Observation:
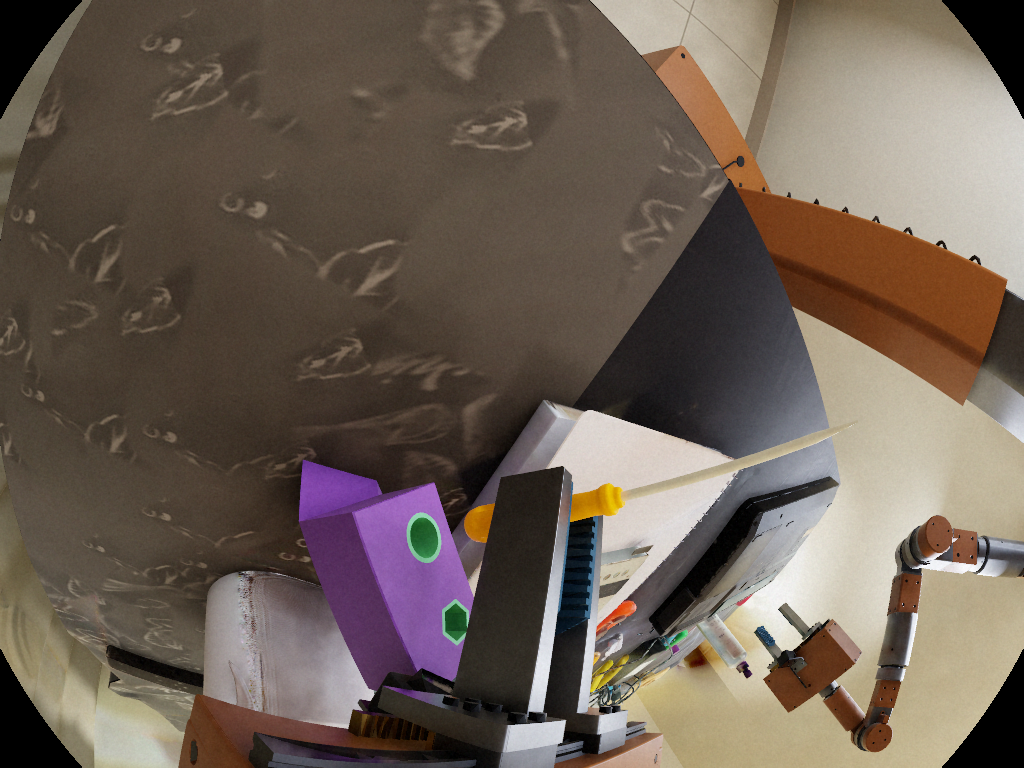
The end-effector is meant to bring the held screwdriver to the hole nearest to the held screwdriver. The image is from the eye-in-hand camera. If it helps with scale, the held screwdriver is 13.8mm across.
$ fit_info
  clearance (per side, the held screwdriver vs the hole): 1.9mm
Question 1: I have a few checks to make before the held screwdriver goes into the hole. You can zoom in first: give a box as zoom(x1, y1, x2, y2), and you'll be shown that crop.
zoom(380, 440, 520, 580)
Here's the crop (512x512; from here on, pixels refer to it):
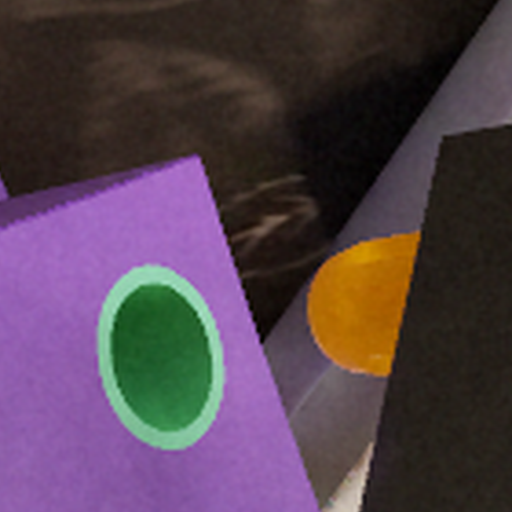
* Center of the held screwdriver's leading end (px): [331, 315]
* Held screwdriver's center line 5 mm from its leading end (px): [369, 309]
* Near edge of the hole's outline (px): [111, 364]
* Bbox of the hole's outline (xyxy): [110, 283, 212, 431]
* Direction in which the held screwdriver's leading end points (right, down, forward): [-0.83, 0.32, 0.46]
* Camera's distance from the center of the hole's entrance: 17.1 cm
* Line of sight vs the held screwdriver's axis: 51°
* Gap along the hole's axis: 27 mm
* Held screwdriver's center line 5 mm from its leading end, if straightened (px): [371, 308]
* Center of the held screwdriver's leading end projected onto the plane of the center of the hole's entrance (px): [137, 346]
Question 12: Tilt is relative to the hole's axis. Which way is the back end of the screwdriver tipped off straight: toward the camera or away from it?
The back end is tipped toward the camera.
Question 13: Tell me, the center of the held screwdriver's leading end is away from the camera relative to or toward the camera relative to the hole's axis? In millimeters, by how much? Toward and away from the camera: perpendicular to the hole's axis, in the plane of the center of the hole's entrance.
Toward, 4 mm
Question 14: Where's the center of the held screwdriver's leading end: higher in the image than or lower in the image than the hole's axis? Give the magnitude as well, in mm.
Higher, 2 mm
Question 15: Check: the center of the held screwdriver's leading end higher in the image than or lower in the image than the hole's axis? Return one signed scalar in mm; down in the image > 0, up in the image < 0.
-2
